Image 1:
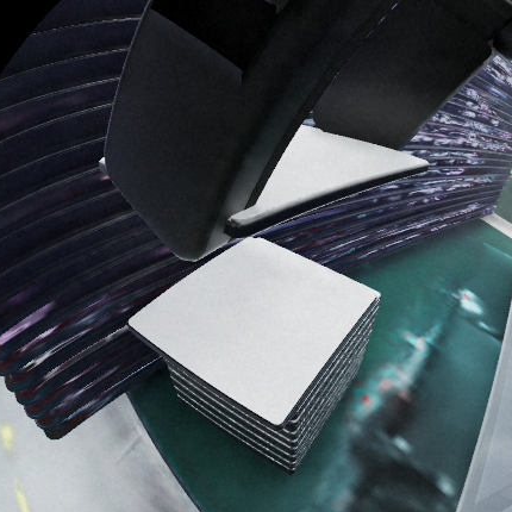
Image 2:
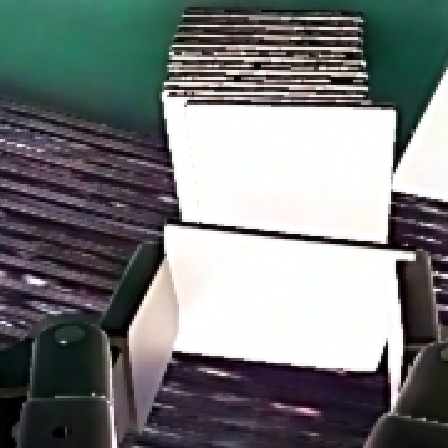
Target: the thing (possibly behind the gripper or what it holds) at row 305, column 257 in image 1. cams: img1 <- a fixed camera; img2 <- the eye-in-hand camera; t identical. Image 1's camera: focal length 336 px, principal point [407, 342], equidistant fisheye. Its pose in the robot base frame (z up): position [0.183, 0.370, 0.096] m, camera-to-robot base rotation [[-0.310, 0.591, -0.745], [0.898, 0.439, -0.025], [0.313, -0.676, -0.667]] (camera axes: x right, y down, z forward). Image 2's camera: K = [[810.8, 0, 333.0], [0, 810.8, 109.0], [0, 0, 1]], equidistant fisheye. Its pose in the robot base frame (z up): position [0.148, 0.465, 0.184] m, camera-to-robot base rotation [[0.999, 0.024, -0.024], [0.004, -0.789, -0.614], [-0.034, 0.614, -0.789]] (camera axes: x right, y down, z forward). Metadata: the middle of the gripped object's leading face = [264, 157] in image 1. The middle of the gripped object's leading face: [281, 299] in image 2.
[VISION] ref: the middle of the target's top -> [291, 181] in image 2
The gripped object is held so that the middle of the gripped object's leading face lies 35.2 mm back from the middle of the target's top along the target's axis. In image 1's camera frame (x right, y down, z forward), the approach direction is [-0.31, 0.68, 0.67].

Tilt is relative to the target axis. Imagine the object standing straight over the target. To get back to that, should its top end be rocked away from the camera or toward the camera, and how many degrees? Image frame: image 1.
Toward the camera, 2 degrees.
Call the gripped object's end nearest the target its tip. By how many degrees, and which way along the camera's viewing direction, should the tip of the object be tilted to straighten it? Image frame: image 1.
2° away from the camera
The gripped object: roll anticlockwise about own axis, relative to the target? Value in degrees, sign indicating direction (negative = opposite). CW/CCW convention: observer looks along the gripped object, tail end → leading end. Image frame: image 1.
-8
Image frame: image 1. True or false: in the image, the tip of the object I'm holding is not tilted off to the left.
True
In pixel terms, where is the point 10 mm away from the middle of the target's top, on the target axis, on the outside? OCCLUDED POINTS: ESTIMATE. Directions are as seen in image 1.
[258, 270]
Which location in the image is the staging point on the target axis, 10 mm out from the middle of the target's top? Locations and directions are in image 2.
[288, 210]
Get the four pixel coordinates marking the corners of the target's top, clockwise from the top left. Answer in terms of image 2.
[181, 102], [398, 108], [388, 248], [202, 242]
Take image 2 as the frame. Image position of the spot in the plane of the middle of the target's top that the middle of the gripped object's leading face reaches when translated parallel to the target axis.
[293, 184]
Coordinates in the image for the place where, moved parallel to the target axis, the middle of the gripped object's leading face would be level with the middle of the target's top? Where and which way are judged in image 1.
[252, 303]
